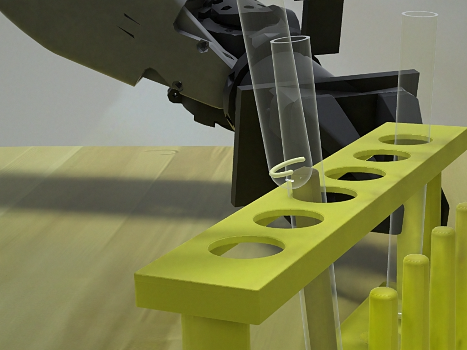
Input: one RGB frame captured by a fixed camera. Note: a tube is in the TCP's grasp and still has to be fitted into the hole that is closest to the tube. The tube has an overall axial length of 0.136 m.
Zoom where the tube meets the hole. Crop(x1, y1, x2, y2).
crop(160, 0, 440, 280)
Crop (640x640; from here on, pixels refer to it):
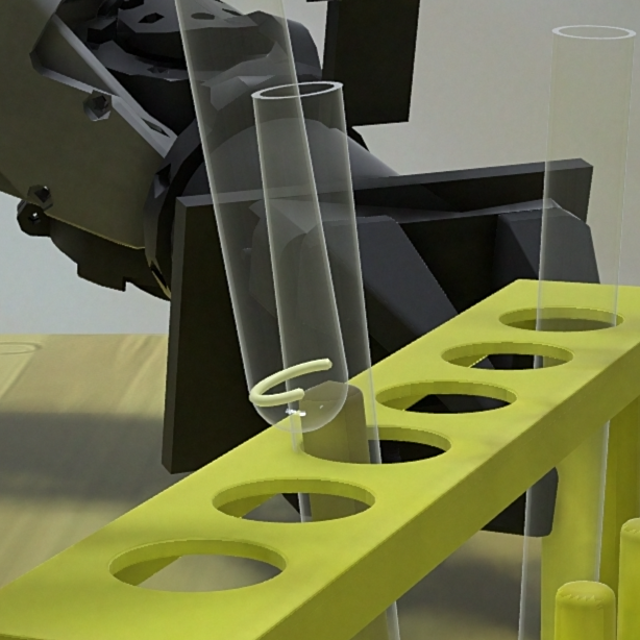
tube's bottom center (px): (306, 428)
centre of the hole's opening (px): (293, 499)
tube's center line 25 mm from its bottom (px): (276, 262)
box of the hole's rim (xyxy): [212, 477, 375, 523]
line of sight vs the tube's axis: 67 degrees
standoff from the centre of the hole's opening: 10.0 mm
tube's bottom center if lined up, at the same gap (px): (293, 431)
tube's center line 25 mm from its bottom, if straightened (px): (306, 252)
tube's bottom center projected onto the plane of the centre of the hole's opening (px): (306, 496)

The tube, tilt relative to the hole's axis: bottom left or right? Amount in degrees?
9 degrees right

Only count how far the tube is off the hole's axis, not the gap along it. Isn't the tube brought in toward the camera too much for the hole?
No

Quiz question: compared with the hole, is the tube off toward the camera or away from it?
Away from it

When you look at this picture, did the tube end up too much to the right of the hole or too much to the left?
right

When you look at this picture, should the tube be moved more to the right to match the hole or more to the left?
left

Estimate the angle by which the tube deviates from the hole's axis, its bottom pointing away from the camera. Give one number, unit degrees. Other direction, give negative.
+8
